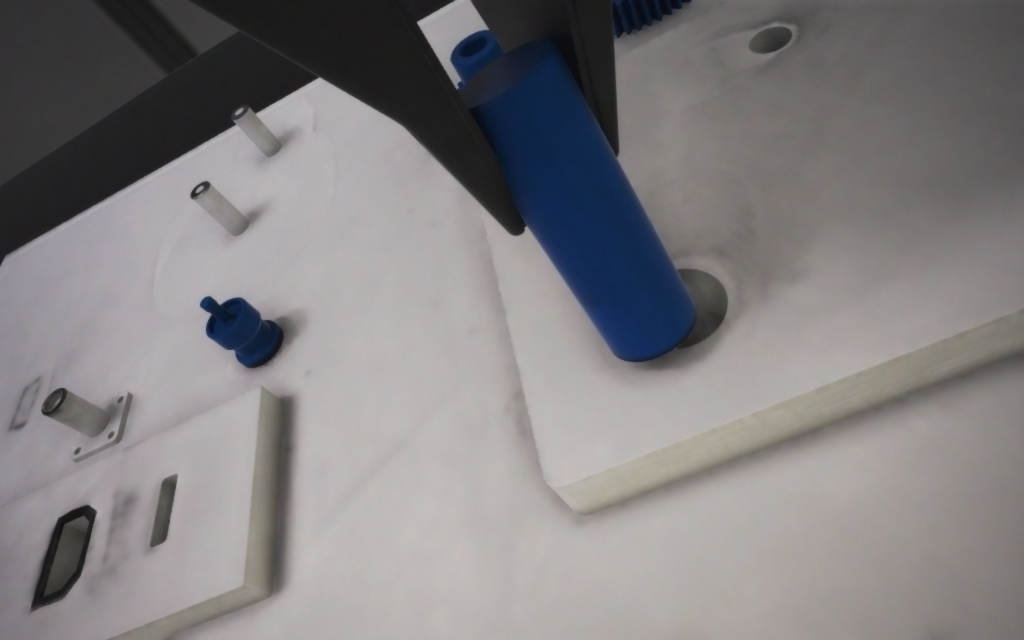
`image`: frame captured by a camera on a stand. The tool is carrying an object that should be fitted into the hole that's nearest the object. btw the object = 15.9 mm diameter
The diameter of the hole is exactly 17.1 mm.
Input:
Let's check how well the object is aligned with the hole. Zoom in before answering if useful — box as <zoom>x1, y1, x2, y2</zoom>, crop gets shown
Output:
<zoom>400, 40, 870, 510</zoom>
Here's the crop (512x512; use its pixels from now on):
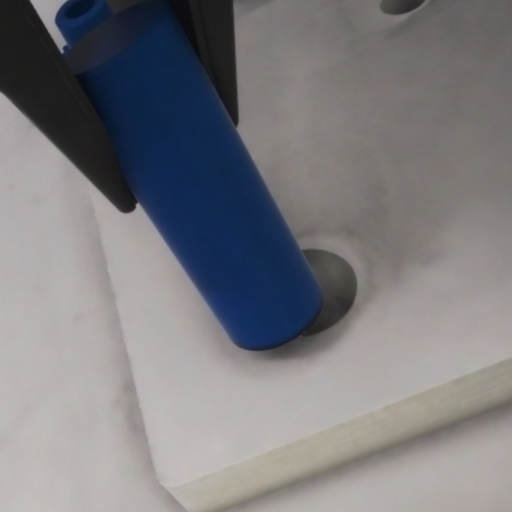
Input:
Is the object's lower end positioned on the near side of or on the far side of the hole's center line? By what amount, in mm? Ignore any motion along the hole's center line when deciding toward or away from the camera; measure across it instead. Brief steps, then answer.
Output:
Leading end at (275, 313), hole at (301, 291)
Gap along the axis ≈ 4.1 mm
Pushed straight in, it lands at (281, 327)
Its miss has a component of 25.9 px to the near side
Scale that way ≈ 5.0 px/mm
Offset = 25.9 / 5.0 = 5.2 mm
Answer: 5.2 mm to the near side
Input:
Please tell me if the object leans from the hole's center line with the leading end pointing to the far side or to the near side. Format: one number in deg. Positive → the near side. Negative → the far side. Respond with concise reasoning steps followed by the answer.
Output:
Leading end at (275, 313)
30 mm back along its center line: (184, 162)
If it were straight, that would be at (212, 181)
The difference has a component of 33.9 px to the far side
At about 5.08 px/mm, that's 33.9 / 5.08 = 6.7 mm
Its back end leans asin(6.7 / 30) = 13° that way, so its leading end points to the near side
Answer: +13
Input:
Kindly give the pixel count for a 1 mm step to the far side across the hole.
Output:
4.9
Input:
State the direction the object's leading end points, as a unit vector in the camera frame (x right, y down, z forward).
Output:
[0.51, 0.67, 0.53]
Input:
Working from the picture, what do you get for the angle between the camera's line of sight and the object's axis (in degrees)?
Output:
51
